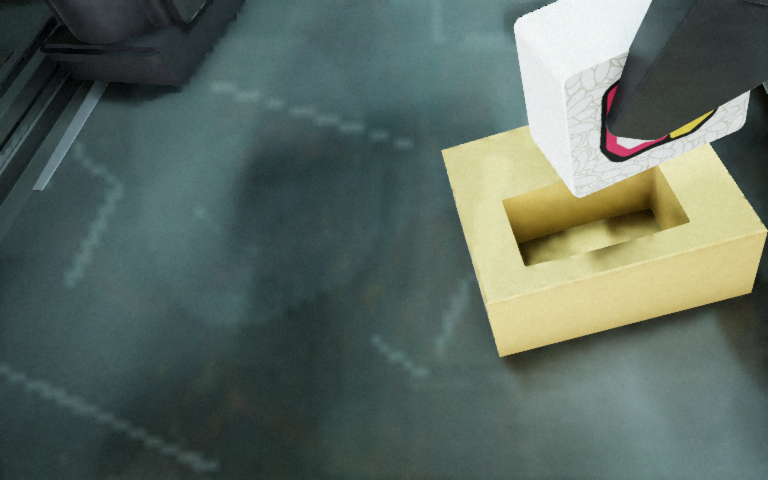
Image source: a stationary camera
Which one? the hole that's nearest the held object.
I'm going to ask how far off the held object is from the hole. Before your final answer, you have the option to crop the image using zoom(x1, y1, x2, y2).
zoom(318, 0, 768, 450)
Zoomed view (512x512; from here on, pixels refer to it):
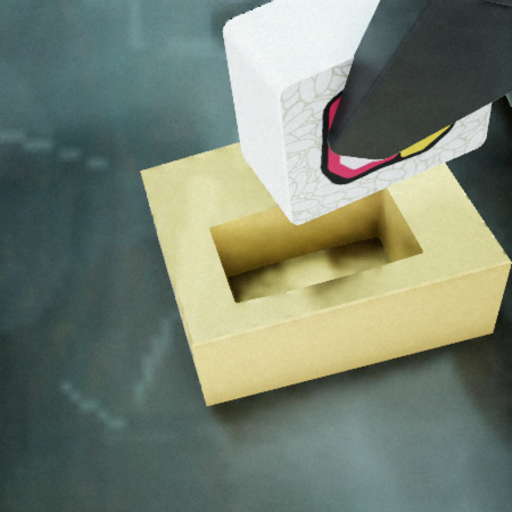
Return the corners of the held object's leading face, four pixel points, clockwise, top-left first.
(242, 159), (418, 83), (485, 145), (292, 228)
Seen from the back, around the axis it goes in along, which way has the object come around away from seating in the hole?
Counterclockwise
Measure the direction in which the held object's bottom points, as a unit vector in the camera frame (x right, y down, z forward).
[0.27, 0.60, 0.75]
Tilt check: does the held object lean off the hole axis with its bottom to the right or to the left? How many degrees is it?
1 degree right
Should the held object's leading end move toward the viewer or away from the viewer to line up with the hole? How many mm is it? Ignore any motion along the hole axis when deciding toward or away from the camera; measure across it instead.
3 mm toward
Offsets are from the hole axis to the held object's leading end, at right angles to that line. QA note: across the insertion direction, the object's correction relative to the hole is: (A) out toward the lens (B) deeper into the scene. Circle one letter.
A
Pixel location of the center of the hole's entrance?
(310, 239)
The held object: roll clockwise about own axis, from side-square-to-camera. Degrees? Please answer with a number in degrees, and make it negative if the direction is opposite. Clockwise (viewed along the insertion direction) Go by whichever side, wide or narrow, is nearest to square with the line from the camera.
-29
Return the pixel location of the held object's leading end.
(358, 152)
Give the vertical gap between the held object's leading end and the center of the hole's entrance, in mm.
21
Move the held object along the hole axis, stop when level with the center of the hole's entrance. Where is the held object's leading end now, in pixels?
(356, 228)
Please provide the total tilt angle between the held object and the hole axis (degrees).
1
